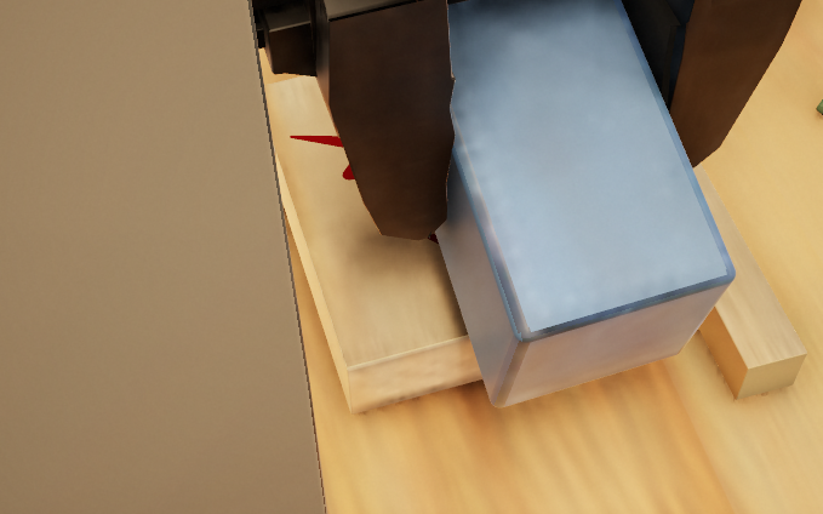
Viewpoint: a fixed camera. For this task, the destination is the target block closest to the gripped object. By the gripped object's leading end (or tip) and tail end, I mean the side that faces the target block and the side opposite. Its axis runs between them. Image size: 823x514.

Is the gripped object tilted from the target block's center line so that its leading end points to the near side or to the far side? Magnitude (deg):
Far side, 13 deg
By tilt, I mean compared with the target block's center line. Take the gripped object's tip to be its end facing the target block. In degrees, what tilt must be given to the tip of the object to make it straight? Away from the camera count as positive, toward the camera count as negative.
-13°
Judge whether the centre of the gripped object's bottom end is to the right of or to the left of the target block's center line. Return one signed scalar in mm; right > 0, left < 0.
22.4
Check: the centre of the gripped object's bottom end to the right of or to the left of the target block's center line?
Right
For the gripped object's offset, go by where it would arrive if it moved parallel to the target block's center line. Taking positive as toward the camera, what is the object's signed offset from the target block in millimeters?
+8.5 mm
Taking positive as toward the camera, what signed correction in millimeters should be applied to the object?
-8.5 mm
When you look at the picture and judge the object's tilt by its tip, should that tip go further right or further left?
The tip should go further right.
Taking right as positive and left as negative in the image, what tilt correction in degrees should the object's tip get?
5°
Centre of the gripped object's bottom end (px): (521, 200)
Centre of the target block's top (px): (379, 194)
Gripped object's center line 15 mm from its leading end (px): (538, 158)
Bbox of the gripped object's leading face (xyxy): [372, 14, 684, 411]
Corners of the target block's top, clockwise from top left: (251, 84), (407, 46), (527, 321), (346, 372)
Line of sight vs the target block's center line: 37 deg
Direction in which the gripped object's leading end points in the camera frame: [-0.04, 0.37, 0.93]
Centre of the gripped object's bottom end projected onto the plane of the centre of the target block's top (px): (517, 241)
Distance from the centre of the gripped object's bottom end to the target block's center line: 23.9 mm
